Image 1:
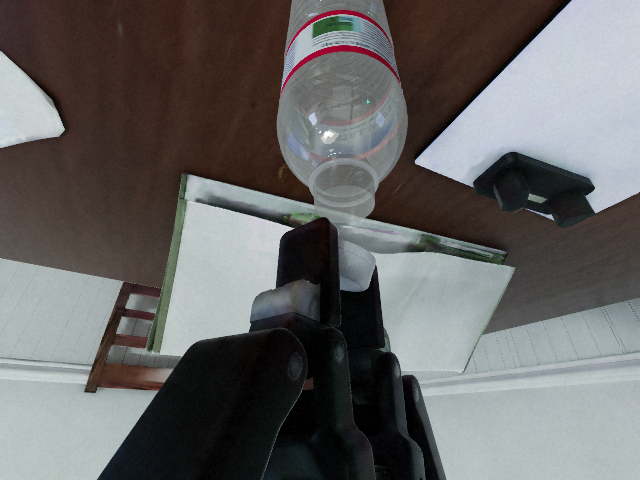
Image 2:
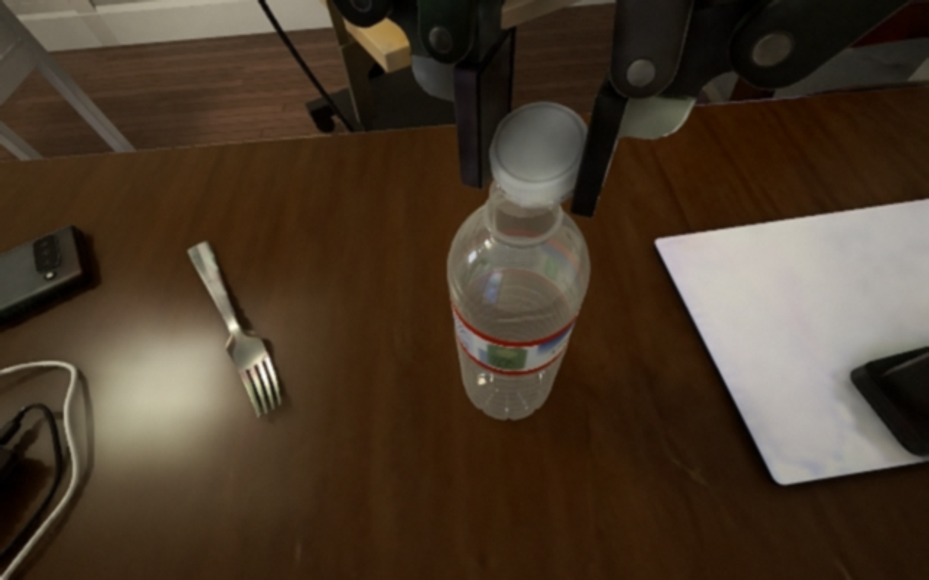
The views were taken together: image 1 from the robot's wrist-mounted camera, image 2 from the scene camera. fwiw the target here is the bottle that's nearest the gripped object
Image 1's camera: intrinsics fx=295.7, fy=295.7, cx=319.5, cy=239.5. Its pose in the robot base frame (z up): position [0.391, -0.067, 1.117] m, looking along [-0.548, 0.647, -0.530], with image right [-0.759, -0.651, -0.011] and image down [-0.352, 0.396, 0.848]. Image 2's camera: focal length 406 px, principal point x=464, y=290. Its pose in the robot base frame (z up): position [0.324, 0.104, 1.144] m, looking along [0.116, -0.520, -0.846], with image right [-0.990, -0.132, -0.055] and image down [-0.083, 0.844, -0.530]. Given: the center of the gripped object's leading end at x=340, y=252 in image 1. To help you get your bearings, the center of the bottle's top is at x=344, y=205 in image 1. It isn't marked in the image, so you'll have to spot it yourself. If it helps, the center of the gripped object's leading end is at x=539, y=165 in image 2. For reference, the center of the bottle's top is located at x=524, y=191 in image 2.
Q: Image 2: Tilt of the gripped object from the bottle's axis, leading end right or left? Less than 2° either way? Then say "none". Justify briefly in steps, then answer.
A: Leading end at x=539, y=165
10 mm back along its center line: x=538, y=146
If it were straight, that would be at x=542, y=137
The difference has a component of 3.3 px left
At about 3.6 px/mm, that's 3.3 / 3.6 = 0.9 mm
Its rear end leans asin(0.9 / 10) = 5° that way, so its leading end points right
Final answer: right

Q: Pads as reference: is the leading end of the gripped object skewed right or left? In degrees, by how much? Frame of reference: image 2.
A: 0°

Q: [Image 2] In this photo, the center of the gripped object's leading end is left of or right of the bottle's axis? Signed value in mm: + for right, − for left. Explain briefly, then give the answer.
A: Leading end at x=539, y=165, bottle at x=524, y=191
Gap along the axis ≈ 17.4 mm
Pushed straight on, it lands at x=534, y=205
Its miss has a component of 11.2 px right
Scale that way ≈ 2.93 px/mm
Offset = 11.2 / 2.93 = 3.8 mm
Final answer: 3.8

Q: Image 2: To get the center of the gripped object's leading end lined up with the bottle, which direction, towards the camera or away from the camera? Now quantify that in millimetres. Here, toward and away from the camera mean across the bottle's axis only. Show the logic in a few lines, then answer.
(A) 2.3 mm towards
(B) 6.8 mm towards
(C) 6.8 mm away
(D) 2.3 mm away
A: Image 2: leading end at x=539, y=165, bottle at x=524, y=191
Image 1: leading end at x=340, y=252, bottle at x=344, y=205
Let g be the gap along the axis, d the offset away from image 2's camera, and s the offset to the right in image 2
s ≈ 3.8 mm
In image 2 it looks 7.8 mm out along the axis: 0.72 g + 0.7 d - 0.01 s = 7.8
In image 1 it looks 18.2 mm out along the axis: 0.78 g - 0.42 d + 0.46 s = 18.2
Solving: g = 17.5 mm, d = -6.8 mm
Final answer: C

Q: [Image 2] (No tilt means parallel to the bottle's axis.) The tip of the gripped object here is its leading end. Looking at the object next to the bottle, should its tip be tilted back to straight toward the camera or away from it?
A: Its tip should be tilted back toward the camera.

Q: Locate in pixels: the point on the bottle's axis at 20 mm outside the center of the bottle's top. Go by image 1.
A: x=346, y=248

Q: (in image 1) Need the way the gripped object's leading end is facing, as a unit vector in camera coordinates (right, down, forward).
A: [0.30, -0.89, 0.34]

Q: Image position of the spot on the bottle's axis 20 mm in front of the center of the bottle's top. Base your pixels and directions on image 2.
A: x=529, y=143

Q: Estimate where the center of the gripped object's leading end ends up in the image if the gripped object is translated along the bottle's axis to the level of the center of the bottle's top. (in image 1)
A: x=339, y=216
